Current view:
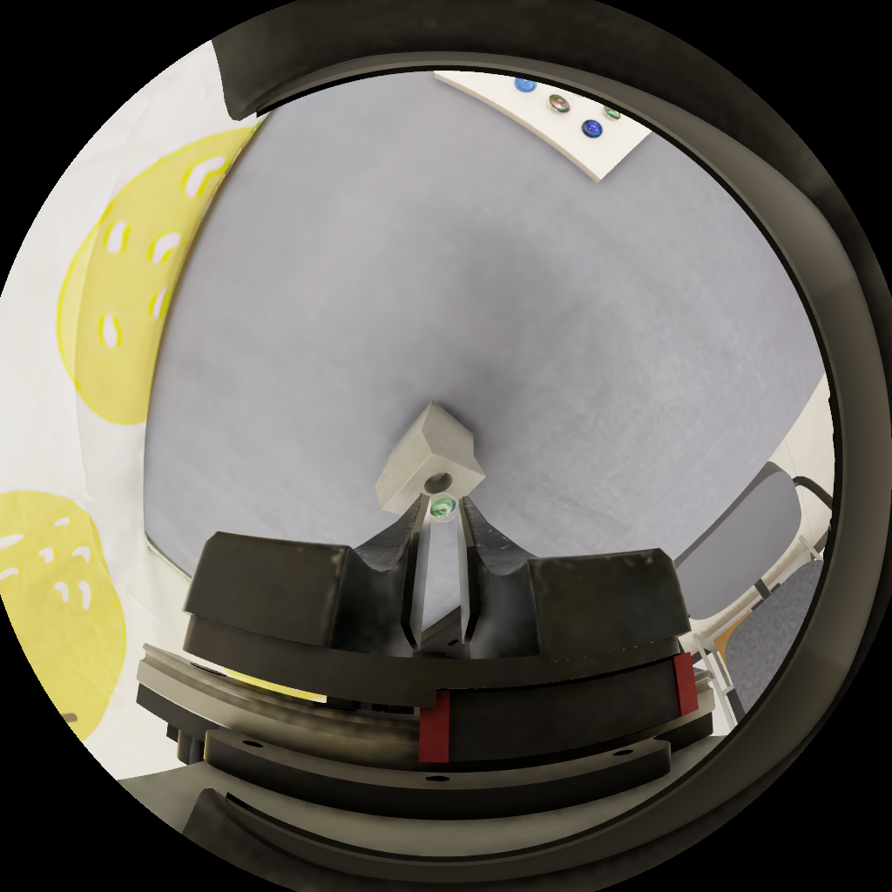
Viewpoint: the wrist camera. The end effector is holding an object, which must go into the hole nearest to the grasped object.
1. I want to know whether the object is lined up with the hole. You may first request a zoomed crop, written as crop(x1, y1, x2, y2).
crop(390, 450, 490, 550)
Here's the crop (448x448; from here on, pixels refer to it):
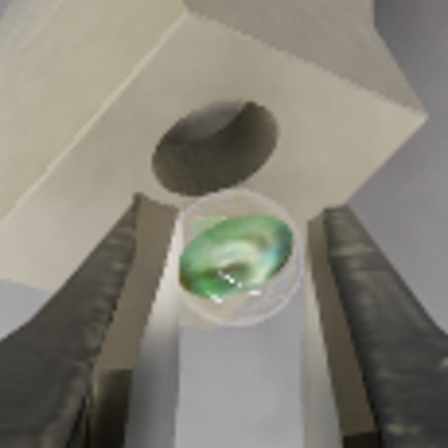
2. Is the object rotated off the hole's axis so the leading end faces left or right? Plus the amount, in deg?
1° right
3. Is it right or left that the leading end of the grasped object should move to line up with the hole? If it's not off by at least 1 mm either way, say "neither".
right
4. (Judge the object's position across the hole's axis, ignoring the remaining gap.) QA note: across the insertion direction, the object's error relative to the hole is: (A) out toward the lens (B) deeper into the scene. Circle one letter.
A
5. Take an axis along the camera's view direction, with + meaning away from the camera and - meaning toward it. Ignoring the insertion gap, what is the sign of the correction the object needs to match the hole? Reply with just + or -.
+
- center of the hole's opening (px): (215, 149)
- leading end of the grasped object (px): (214, 208)
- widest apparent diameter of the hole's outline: 134 px
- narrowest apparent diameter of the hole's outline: 85 px
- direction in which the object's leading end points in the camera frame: [-0.32, -0.62, 0.72]
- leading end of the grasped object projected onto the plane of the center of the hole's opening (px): (188, 151)
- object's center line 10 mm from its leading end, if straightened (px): (247, 280)
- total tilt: 2°
